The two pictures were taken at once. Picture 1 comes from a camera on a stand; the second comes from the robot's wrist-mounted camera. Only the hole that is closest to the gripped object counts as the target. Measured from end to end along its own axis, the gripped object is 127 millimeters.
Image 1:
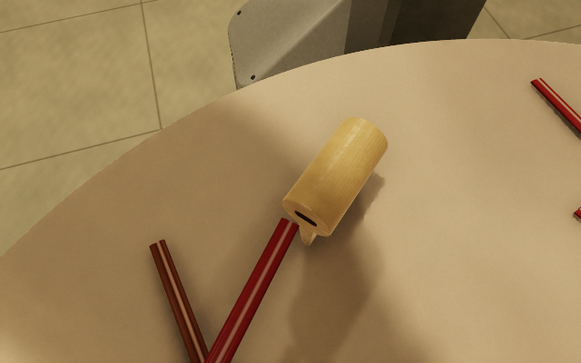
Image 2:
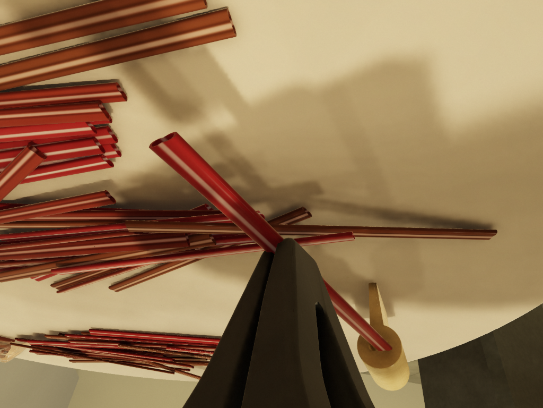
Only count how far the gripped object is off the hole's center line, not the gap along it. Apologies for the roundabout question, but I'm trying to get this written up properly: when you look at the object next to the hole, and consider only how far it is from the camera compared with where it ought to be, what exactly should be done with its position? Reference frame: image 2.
Move it farther from the camera

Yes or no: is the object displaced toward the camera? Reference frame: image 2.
Yes

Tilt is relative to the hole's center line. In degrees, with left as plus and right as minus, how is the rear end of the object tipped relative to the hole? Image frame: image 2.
+9°
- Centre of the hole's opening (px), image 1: [305, 218]
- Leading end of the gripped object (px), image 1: [290, 222]
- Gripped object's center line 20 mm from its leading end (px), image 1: [258, 282]
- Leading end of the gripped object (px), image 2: [384, 348]
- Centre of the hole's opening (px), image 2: [378, 345]
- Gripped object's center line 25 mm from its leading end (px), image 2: [364, 329]
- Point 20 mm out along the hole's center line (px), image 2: [371, 328]
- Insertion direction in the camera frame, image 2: [0.36, 0.61, 0.71]
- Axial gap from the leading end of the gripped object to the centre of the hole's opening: 0.0043 m
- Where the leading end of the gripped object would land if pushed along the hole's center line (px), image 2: [386, 351]
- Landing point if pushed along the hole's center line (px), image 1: [298, 210]

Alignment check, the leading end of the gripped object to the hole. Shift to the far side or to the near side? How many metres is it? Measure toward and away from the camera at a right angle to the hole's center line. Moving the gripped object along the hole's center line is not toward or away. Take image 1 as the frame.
0.0020 m to the far side

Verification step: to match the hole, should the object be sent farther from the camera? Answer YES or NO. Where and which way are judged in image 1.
YES
